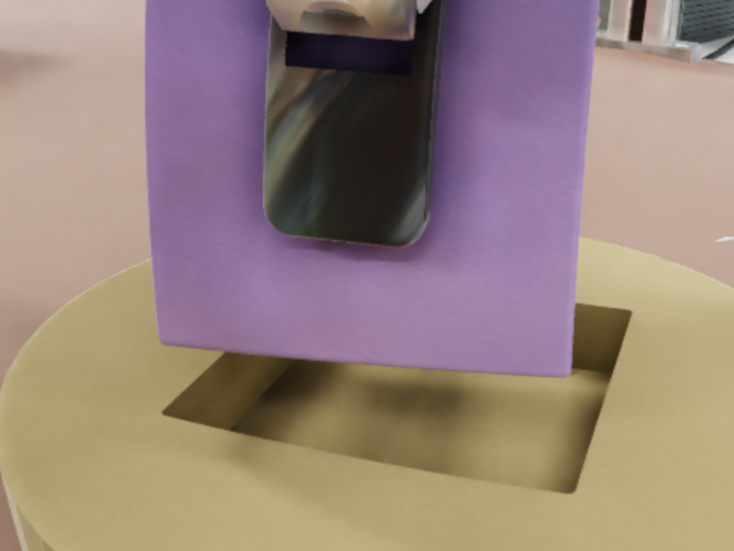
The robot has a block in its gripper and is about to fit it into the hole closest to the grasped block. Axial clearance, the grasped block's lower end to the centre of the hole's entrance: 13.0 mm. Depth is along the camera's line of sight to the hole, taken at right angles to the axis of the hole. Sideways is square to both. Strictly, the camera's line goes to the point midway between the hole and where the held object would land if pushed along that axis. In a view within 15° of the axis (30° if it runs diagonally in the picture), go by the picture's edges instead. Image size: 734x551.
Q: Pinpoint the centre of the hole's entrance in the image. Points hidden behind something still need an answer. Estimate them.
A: (419, 359)

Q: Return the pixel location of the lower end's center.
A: (390, 287)

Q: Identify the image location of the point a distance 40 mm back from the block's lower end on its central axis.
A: (396, 46)

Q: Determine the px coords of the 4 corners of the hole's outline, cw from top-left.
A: (158, 414), (321, 265), (633, 310), (574, 494)

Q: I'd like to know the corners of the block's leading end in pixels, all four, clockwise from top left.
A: (268, 218), (570, 240), (570, 381), (156, 347)

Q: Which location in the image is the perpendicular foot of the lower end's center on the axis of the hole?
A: (419, 289)

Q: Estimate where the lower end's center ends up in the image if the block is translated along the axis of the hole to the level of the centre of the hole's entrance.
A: (391, 356)

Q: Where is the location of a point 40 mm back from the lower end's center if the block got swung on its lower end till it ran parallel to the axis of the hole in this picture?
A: (395, 47)

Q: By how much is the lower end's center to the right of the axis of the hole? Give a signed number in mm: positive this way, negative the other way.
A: -4.9

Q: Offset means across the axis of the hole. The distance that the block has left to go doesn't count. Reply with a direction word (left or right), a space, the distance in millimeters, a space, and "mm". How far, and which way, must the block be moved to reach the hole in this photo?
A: right 4.9 mm

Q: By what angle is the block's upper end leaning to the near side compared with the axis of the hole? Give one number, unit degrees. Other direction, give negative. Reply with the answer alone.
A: -1

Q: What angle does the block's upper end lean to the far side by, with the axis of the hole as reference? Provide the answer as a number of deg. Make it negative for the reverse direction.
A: 1

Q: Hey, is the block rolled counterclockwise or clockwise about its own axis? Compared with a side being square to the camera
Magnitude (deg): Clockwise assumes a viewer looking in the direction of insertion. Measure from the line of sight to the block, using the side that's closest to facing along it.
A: Clockwise, 10°

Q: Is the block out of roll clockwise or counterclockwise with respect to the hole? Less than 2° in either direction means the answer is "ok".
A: Counterclockwise

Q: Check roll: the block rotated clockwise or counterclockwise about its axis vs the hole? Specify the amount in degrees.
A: Counterclockwise, 11°
